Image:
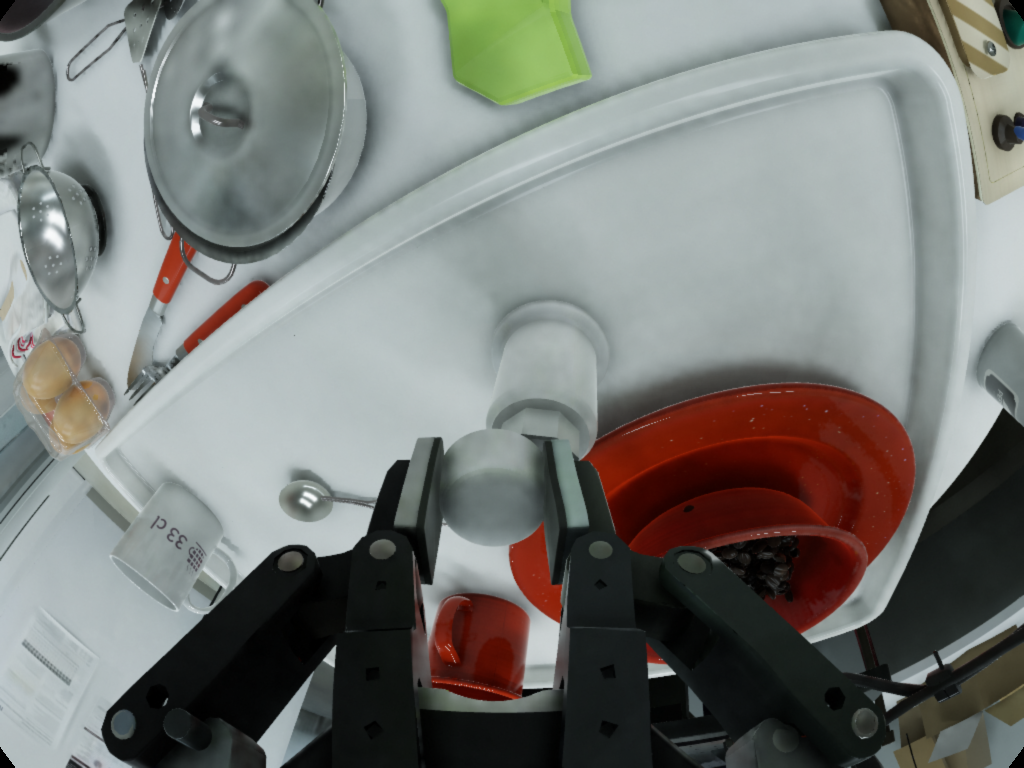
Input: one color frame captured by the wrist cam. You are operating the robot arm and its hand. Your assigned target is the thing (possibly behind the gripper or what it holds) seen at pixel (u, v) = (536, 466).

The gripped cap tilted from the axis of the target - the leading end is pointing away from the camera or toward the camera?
Away
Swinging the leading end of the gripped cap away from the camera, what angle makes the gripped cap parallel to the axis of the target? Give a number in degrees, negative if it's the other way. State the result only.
-14
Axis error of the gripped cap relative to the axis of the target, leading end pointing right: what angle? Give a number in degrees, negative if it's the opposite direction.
-8
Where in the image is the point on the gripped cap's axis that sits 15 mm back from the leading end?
[493, 507]
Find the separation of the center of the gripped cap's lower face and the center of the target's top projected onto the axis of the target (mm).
6 mm
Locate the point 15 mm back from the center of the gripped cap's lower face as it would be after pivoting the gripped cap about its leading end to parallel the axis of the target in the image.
[485, 516]
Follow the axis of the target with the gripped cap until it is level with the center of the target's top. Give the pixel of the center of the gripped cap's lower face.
[497, 462]
